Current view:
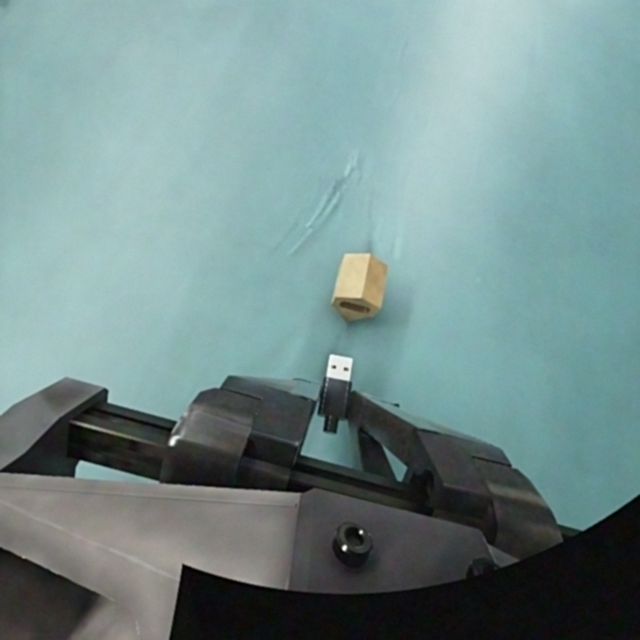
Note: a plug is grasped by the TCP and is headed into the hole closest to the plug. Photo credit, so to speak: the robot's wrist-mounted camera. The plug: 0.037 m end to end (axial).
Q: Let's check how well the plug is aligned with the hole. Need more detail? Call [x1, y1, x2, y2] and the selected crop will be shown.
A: [220, 240, 470, 490]
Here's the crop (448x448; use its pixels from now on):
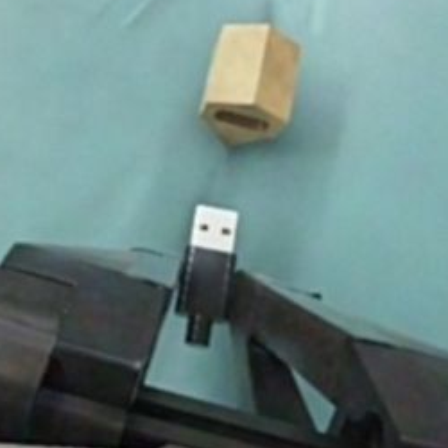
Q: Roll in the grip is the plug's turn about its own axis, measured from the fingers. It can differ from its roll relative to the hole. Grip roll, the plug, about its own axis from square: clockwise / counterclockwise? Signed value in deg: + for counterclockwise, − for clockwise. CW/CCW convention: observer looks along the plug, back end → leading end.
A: 4
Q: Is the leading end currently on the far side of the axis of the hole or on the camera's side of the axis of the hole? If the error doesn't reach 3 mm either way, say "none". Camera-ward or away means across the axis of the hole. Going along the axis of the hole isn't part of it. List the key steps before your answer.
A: Leading end at (217, 212), hole at (241, 121)
Gap along the axis ≈ 31.2 mm
Pushed straight in, it lands at (238, 113)
Its miss has a component of 7.1 px towards the camera
Scale that way ≈ 1.28 px/mm
Offset = 7.1 / 1.28 = 5.5 mm
Answer: camera's side
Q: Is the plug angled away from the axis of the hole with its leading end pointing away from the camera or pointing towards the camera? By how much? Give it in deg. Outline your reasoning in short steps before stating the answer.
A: If it were straight, the plug would be seen about 76° from end-on
It's seen about 67° from end-on
Its back end leans 76 - 67 = 9° towards the camera, so its leading end points away from the camera
Answer: away, 9 degrees
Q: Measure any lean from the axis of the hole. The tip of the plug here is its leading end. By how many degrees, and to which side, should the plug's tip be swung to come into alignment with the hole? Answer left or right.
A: 3 degrees, right
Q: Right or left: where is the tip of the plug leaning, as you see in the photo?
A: left
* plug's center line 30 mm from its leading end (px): (200, 318)
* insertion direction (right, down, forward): [0.22, -0.92, 0.33]
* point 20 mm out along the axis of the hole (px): (229, 182)
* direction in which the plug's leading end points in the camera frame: [0.17, -0.86, 0.48]
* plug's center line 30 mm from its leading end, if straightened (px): (194, 320)
